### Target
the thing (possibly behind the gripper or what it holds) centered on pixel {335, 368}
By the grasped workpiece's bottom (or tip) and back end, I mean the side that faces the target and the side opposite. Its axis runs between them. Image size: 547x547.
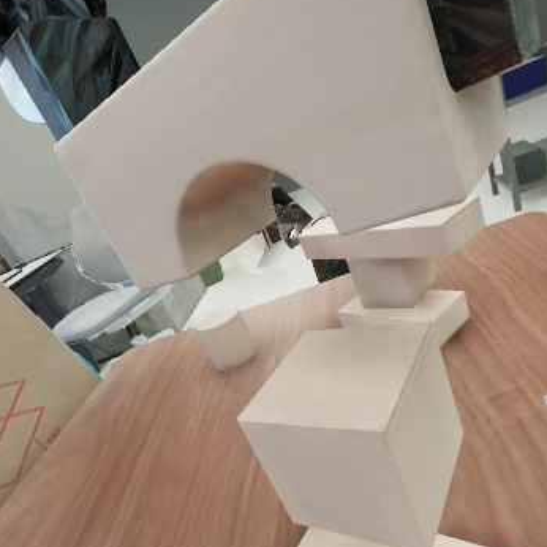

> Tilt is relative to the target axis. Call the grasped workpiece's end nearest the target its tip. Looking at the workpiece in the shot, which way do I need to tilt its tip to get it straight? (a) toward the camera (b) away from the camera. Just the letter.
b

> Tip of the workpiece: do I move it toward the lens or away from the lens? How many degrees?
Away from the lens, 3°

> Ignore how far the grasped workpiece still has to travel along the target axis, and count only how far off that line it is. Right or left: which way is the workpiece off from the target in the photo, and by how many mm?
Right, 3.4 mm

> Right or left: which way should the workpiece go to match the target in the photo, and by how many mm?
Left, 3.4 mm

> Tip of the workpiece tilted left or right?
Right

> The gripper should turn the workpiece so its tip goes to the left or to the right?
So the tip goes to the left.

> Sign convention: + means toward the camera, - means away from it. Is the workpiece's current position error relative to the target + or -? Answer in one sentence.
The error is -.
